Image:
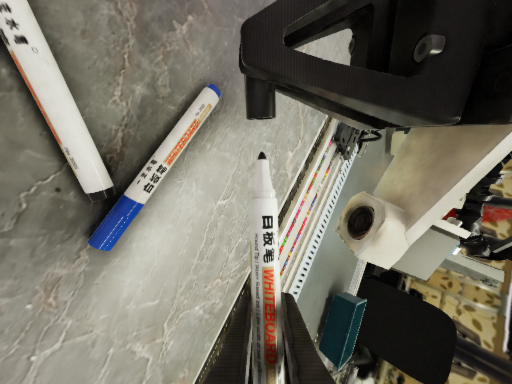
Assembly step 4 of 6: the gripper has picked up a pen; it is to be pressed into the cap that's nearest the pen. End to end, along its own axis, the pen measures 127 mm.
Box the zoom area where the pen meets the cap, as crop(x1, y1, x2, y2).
crop(210, 90, 330, 210)
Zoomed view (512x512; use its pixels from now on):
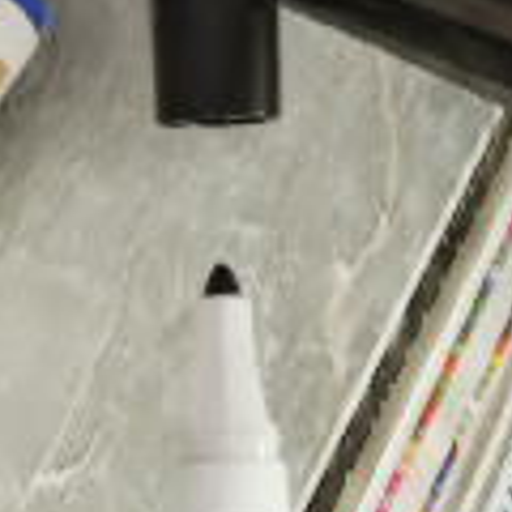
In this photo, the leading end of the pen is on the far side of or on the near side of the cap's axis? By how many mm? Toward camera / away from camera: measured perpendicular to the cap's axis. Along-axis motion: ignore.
Can't tell exactly from this view: probably between 10.0 mm to the near side and 19.0 mm to the far side. I'd look again from closer, or from another side.
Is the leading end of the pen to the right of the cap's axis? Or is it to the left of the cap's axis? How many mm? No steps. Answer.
left, 0.1 mm
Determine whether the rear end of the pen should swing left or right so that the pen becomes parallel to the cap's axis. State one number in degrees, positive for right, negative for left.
0
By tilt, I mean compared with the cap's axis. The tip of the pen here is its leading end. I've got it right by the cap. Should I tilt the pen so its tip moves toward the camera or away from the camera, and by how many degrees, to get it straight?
Tip toward the camera, 23°
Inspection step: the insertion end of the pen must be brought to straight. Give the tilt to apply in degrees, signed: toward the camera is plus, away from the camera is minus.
23°
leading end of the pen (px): (221, 262)
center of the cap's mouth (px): (217, 122)
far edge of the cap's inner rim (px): (217, 126)
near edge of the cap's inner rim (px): (217, 118)
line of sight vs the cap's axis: 86°
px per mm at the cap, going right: 8.9
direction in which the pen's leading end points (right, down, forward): [-0.02, -1.00, 0.08]
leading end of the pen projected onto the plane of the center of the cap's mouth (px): (216, 122)
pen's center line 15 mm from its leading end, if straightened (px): (225, 386)
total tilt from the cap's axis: 23°
